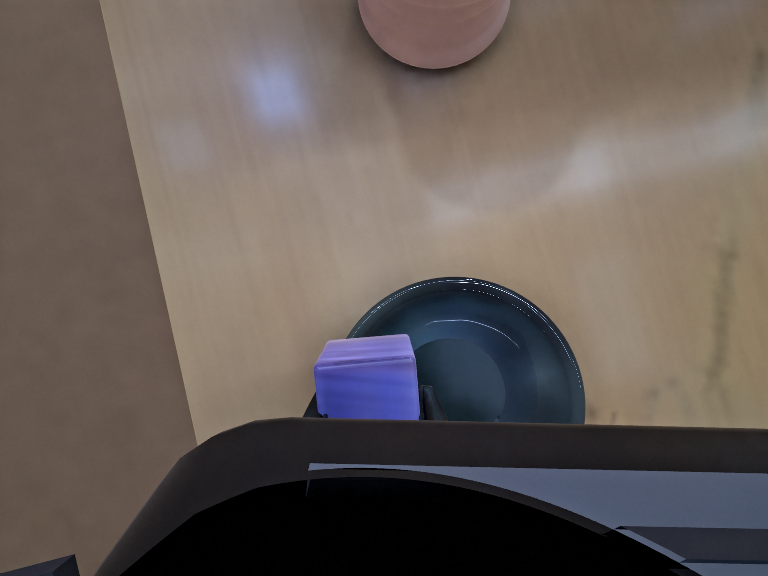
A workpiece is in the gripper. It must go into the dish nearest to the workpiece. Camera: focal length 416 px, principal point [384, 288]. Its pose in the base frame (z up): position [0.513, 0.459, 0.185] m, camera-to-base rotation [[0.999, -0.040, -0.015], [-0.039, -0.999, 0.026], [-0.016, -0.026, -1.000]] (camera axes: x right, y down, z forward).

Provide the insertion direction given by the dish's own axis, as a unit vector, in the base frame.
[0.00, 0.00, -1.00]
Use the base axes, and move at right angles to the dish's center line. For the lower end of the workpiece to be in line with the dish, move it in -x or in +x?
+x
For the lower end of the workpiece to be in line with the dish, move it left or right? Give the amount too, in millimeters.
right, 29.6 mm
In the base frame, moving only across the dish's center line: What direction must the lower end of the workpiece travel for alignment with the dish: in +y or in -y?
-y
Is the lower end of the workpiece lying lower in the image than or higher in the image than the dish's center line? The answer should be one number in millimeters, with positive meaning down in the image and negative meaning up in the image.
-10.6
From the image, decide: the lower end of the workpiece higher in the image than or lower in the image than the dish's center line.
higher
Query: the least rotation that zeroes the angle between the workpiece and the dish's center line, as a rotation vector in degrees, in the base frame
[-8, -1, 0]
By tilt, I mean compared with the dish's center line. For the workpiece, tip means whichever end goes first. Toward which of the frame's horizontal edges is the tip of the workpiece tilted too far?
Toward the top edge
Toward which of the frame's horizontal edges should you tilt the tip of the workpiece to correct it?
Toward the bottom edge
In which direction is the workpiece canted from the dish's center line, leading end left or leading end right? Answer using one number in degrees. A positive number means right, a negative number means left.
-1
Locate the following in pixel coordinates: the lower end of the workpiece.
[371, 382]
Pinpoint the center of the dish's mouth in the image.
[455, 405]
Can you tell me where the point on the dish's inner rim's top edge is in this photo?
[455, 290]
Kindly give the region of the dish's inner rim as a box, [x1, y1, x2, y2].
[341, 291, 570, 521]
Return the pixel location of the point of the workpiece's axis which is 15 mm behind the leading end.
[370, 399]
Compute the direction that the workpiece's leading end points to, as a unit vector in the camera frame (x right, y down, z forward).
[-0.01, -0.11, 0.99]
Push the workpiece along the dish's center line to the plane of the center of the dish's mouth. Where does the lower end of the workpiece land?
[373, 375]
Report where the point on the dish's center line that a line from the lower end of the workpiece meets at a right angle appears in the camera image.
[461, 415]
